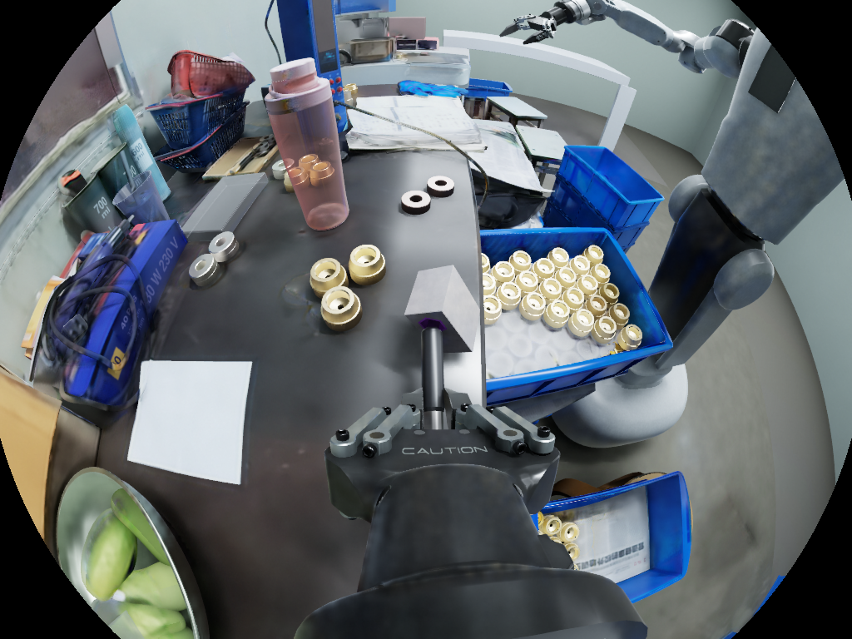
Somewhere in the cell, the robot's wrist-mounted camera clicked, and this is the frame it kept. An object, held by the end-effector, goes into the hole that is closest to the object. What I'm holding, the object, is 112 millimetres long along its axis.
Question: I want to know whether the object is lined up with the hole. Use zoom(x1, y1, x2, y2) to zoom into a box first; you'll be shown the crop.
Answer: zoom(390, 300, 490, 400)
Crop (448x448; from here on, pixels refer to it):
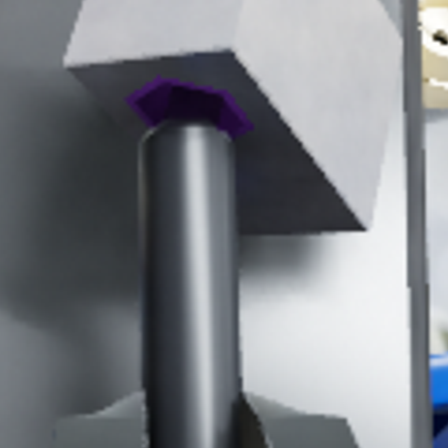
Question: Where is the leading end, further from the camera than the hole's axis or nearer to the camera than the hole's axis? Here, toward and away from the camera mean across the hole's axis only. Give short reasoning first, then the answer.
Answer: Leading end at (185, 132), hole at (189, 113)
Gap along the axis ≈ 2.7 mm
Pushed straight in, it lands at (189, 119)
Its miss has a component of 6.4 px further from the camera
Scale that way ≈ 2.76 px/mm
Offset = 6.4 / 2.76 = 2.3 mm
Answer: Further
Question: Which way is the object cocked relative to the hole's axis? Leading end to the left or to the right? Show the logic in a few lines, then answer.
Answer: Leading end at (185, 132)
50 mm back along its center line: (191, 407)
If it were straight, that would be at (117, 392)
The difference has a component of 76.4 px to the right
At about 6.08 px/mm, that's 76.4 / 6.08 = 12.6 mm
Its rear end leans asin(12.6 / 50) = 15° that way, so its leading end points to the left
Answer: Left
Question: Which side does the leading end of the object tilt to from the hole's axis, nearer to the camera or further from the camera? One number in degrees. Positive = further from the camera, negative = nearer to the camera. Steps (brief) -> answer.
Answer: If it were straight, the object would be seen about 61° from end-on
It's seen about 66° from end-on
Its rear end leans 66 - 61 = 5° further from the camera, so its leading end points nearer to the camera
Answer: -5
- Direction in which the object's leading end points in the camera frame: [-0.01, -0.90, 0.44]
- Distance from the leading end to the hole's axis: 2.3 mm
